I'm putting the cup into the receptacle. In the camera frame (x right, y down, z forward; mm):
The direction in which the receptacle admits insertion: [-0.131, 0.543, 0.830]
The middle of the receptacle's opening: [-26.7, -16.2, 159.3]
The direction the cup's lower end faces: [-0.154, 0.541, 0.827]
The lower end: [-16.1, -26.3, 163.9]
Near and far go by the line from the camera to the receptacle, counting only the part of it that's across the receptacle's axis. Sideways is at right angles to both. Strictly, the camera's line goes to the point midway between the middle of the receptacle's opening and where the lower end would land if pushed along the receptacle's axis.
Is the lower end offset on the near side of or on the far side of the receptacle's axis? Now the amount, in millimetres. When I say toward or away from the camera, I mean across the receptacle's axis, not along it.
10.5 mm to the far side
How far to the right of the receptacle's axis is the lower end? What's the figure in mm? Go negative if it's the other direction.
10.9
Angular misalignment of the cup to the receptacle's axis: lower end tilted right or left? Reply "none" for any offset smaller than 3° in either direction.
none
